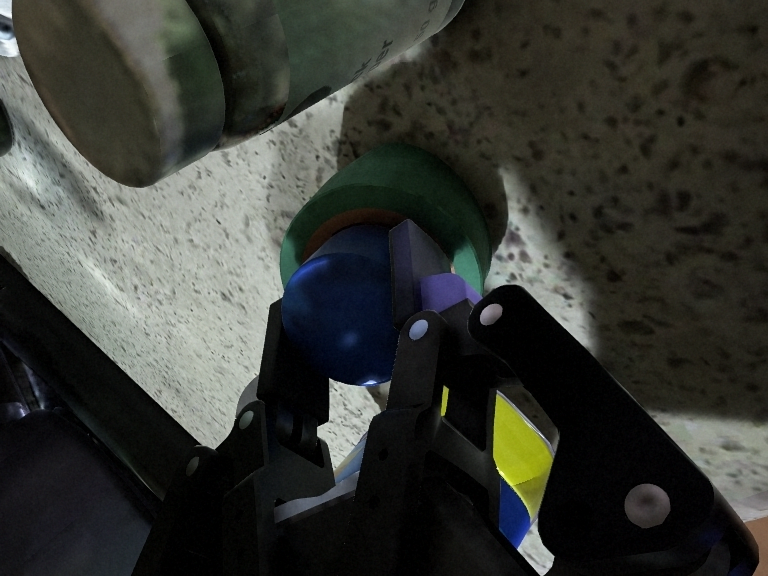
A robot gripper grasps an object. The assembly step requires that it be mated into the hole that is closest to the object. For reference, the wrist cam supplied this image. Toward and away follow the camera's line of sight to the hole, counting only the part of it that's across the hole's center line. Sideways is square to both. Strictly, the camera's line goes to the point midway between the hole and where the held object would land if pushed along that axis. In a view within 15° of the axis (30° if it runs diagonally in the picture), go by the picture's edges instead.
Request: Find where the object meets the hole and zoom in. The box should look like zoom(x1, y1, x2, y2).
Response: zoom(260, 180, 490, 410)
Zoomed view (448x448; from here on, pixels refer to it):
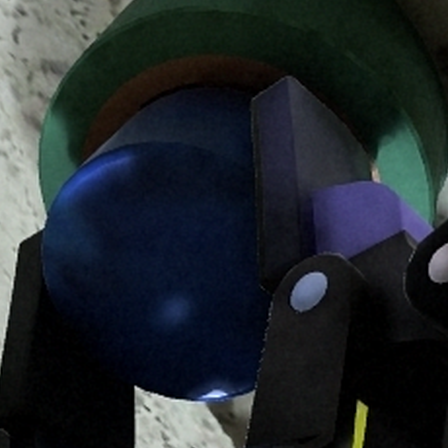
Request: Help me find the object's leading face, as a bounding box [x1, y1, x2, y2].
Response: [107, 84, 350, 319]
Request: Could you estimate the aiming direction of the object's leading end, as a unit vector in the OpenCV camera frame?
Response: [0.27, -0.40, 0.88]
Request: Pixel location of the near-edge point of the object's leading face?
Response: [277, 100]
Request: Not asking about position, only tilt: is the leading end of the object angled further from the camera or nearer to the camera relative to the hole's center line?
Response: further
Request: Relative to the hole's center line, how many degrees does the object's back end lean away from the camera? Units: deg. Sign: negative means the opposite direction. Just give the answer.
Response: -4
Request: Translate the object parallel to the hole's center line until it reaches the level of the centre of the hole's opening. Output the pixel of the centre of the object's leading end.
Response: [229, 197]
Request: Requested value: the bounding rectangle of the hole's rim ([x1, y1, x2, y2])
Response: [105, 81, 356, 308]
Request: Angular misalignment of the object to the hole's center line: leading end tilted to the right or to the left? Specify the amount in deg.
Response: right, 4°
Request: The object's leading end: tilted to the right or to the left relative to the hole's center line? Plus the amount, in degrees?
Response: right, 4°
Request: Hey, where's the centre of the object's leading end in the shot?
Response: [225, 206]
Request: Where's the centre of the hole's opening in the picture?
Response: [228, 201]
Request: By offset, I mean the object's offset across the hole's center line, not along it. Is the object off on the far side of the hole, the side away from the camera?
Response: No
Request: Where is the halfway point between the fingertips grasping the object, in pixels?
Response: [190, 193]
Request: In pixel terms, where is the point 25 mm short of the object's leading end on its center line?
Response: [177, 275]
